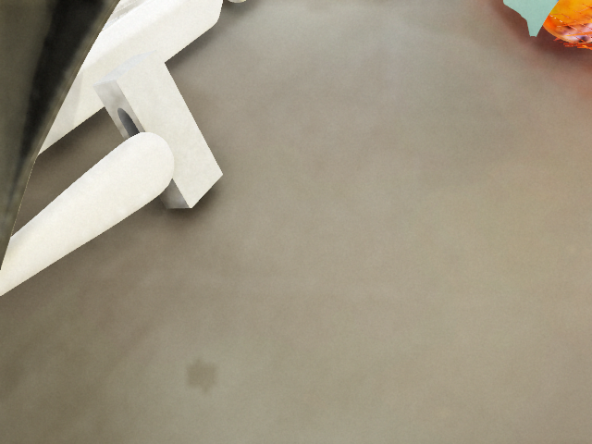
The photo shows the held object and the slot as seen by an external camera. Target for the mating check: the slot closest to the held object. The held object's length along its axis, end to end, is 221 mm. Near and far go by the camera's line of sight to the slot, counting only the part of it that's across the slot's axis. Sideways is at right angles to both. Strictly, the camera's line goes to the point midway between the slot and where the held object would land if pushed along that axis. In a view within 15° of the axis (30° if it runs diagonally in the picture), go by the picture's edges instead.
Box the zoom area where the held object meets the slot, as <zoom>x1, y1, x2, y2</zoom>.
<zoom>0, 0, 300, 300</zoom>
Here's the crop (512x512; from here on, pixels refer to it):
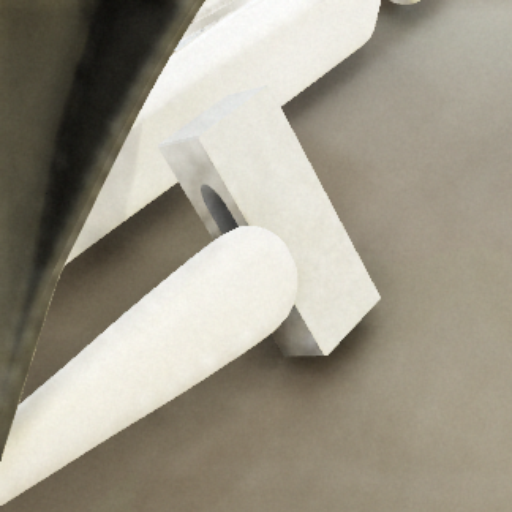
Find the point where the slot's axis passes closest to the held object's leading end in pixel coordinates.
(228, 233)
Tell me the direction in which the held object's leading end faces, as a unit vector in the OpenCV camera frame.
[0.49, -0.55, 0.67]
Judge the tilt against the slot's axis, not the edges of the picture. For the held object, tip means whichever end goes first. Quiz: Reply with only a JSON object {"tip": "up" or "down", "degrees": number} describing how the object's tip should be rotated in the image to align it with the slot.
{"tip": "up", "degrees": 5}
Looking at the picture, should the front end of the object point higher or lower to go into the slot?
higher
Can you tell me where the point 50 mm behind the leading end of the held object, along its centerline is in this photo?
(97, 396)
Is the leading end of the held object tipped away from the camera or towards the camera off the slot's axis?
away
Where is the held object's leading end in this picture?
(288, 254)
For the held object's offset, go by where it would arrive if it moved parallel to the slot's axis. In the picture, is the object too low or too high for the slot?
It's too low in the picture.
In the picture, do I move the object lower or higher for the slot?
Move it higher in the picture.
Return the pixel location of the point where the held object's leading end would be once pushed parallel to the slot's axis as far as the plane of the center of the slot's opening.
(290, 252)
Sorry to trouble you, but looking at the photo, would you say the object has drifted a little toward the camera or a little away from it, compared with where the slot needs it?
toward
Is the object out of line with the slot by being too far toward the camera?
Yes
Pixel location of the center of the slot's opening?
(231, 231)
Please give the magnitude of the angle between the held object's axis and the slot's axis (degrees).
5°
